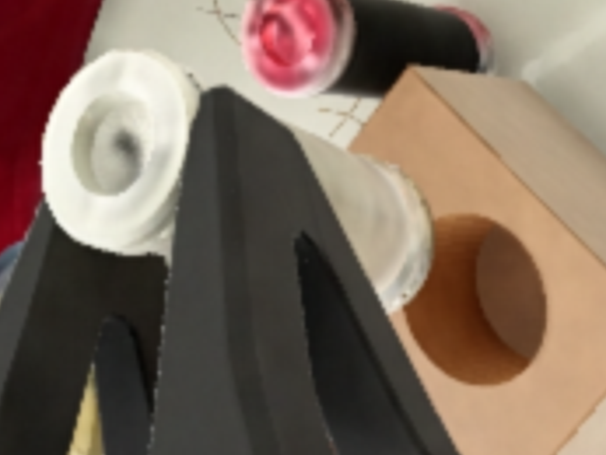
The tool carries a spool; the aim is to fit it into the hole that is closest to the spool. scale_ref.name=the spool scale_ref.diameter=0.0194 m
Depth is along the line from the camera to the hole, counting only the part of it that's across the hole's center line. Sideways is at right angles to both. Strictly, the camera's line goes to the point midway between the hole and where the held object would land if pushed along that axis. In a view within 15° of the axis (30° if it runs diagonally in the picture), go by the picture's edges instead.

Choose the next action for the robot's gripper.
Tilt the spool's tail end 10.4° down in the image and 5.6° away from the camera, pivoting on its leading end. Move the spool 9.0 mm down in the image. Then slide it straight in.

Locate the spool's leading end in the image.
(369, 237)

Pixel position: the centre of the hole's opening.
(470, 297)

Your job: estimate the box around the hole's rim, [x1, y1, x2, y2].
[400, 212, 547, 386]

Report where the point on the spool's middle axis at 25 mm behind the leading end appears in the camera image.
(274, 201)

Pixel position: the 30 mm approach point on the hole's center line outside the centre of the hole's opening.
(364, 315)

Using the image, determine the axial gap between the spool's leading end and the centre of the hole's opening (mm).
25.2

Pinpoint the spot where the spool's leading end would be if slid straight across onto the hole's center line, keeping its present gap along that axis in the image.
(383, 312)

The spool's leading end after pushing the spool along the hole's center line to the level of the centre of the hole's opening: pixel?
(455, 230)

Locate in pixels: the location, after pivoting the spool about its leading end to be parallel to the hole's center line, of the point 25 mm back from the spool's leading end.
(260, 245)
